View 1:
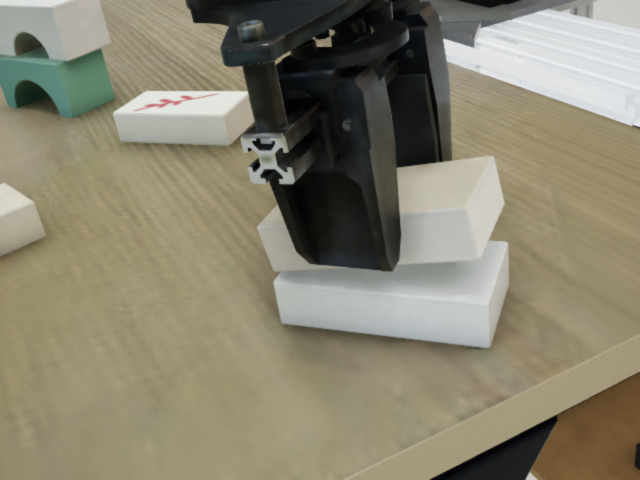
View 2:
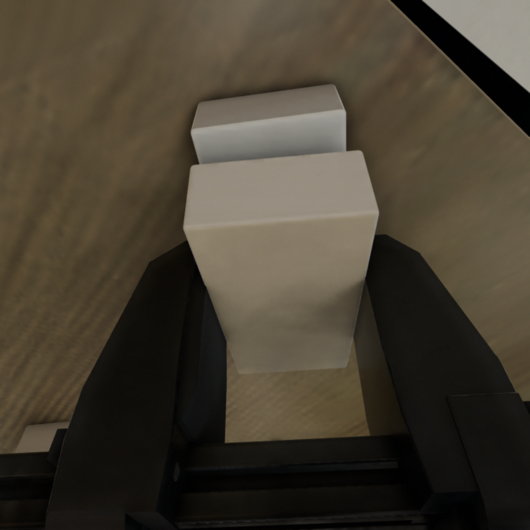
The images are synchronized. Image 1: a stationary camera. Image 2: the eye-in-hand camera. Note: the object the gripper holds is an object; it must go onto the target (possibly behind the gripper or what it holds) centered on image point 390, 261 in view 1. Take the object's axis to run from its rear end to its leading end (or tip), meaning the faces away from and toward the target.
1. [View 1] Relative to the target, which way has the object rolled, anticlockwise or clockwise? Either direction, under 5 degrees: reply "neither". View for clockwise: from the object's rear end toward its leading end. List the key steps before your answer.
Across its leading end, its midline runs from (294, 246) to (493, 230)
Matched to the target, that would run from (292, 248) to (494, 228)
So it's rolled about 3° clockwise
Answer: neither

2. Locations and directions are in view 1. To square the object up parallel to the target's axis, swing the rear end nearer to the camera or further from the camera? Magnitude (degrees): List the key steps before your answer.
If it were straight, the object would be seen about 60° from end-on
It's seen about 64° from end-on
Its rear end leans 64 - 60 = 4° further from the camera, so its leading end points nearer to the camera
Answer: Nearer, 4 degrees

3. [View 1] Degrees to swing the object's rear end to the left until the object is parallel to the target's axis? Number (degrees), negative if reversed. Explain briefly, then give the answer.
Leading end at (387, 239)
10 mm back along its center line: (377, 207)
If it were straight, that would be at (383, 207)
The difference has a component of 6.4 px to the left
At about 3.73 px/mm, that's 6.4 / 3.73 = 1.7 mm
Its rear end leans asin(1.7 / 10) = 10° that way, so its leading end points to the right
Answer: -10
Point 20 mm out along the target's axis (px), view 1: (384, 197)
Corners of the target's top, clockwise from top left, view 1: (311, 227), (509, 240), (490, 303), (271, 282)
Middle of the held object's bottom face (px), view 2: (283, 261)
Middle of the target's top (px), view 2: (283, 240)
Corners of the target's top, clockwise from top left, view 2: (187, 129), (347, 106), (347, 313), (242, 324)
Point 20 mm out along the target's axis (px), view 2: (288, 302)
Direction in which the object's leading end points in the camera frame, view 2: [-0.03, -0.80, 0.59]
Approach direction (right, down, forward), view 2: [-0.02, -0.68, 0.73]
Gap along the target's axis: 7.0 mm
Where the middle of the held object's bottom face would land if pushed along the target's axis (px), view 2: (282, 241)
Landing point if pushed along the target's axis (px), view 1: (389, 260)
